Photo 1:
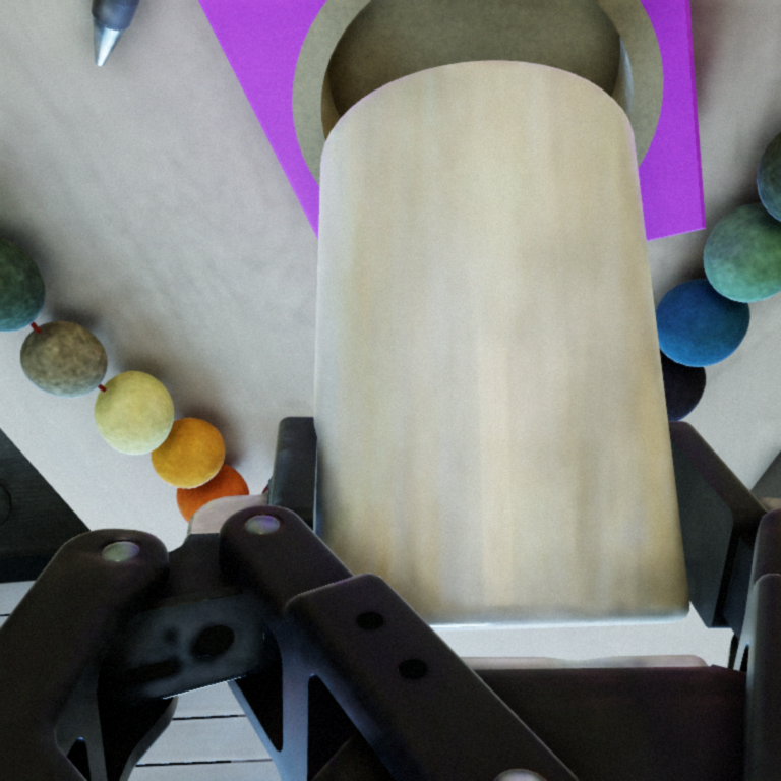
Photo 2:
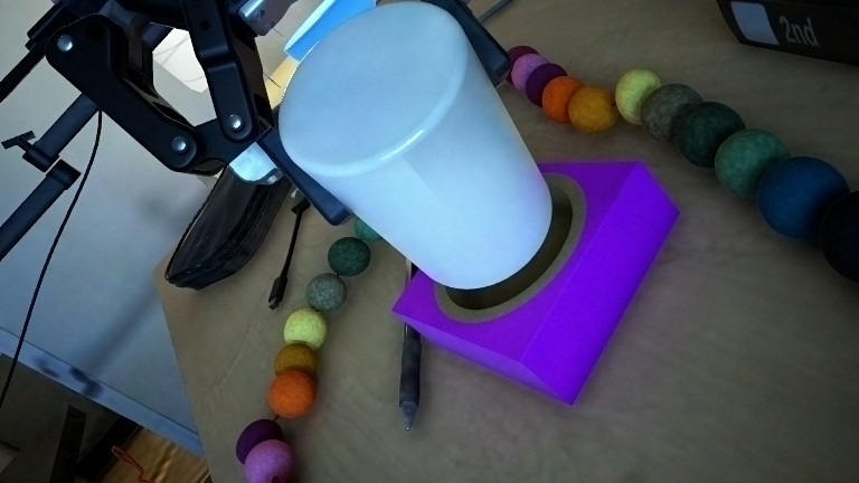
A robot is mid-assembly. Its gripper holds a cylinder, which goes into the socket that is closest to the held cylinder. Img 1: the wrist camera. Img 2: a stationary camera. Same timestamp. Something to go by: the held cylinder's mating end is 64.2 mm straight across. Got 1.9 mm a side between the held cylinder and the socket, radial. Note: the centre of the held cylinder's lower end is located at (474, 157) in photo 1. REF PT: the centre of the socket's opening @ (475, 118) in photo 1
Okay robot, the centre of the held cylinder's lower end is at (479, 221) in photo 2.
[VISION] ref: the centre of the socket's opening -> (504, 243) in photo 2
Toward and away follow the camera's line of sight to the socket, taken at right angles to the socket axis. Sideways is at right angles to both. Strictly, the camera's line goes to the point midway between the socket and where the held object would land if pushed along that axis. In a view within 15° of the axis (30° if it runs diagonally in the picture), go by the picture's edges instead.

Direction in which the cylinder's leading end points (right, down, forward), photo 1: [-0.02, -0.95, 0.30]
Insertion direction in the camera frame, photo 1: [0.03, -0.76, 0.65]
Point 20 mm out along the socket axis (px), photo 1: (478, 171)
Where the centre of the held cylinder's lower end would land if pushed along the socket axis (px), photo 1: (472, 114)
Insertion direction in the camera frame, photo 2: [0.65, 0.59, 0.47]
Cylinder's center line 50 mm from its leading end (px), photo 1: (487, 388)
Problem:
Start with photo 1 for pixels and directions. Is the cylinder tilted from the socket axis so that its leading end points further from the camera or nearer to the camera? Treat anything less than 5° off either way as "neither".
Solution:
Nearer
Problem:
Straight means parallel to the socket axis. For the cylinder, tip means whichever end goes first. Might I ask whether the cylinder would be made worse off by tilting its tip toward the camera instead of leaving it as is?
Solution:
Yes
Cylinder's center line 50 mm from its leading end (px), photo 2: (427, 156)
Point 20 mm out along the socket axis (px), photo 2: (476, 215)
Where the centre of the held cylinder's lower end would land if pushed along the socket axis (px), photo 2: (502, 244)
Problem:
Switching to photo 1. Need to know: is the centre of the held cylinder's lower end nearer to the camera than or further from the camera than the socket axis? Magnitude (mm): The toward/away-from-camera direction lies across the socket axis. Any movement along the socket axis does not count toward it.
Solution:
Nearer, 0.9 mm
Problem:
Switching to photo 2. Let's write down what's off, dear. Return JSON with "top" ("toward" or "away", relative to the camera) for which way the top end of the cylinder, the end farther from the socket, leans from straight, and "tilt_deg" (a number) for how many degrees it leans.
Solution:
{"top": "toward", "tilt_deg": 23}
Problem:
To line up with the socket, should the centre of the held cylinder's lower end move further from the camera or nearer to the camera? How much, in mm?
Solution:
Nearer, 0.8 mm
